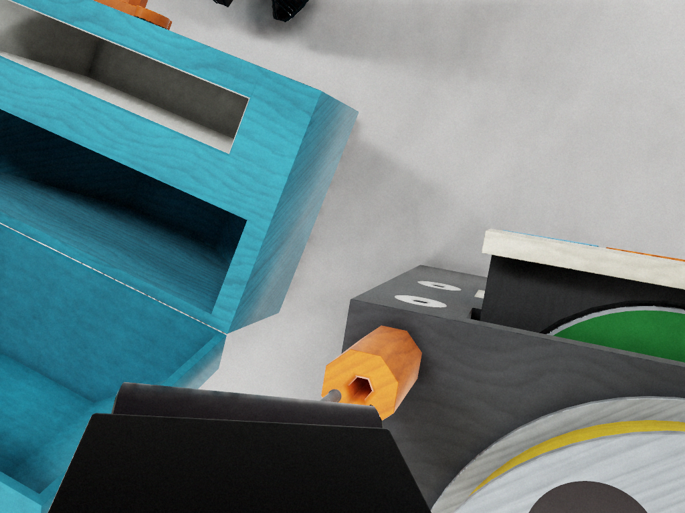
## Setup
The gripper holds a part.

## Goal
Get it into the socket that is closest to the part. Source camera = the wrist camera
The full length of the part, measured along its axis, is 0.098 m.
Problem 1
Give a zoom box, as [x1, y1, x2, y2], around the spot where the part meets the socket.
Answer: [290, 310, 410, 430]
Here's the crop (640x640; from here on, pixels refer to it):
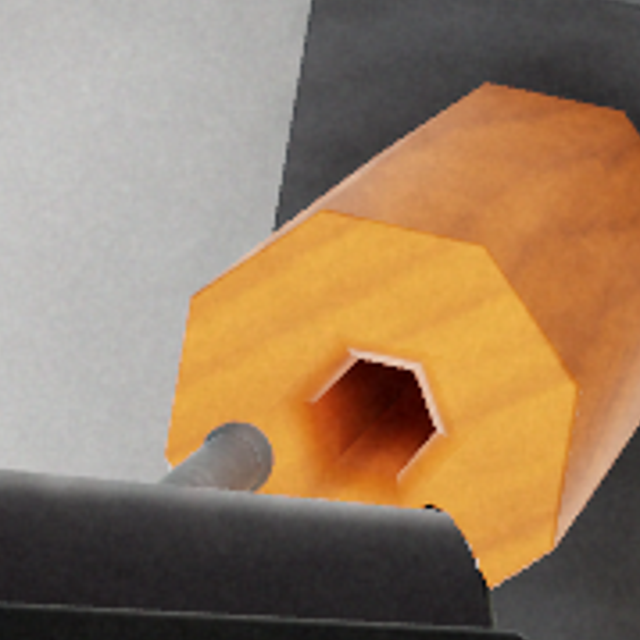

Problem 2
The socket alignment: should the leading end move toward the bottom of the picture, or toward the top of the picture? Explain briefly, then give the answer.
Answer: Leading end at (248,449), socket at (367,423)
Gap along the axis ≈ 23.4 mm
Pushed straight in, it lands at (362,342)
Its miss has a component of 80.7 px toward the top of the picture
Scale that way ≈ 18.21 px/mm
Offset = 80.7 / 18.21 = 4.4 mm
So: down

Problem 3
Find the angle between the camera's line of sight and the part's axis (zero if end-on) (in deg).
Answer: 24°

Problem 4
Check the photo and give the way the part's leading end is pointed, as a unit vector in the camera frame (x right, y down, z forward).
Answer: [0.31, -0.08, 0.95]

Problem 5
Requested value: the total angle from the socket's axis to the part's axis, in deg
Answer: 3°
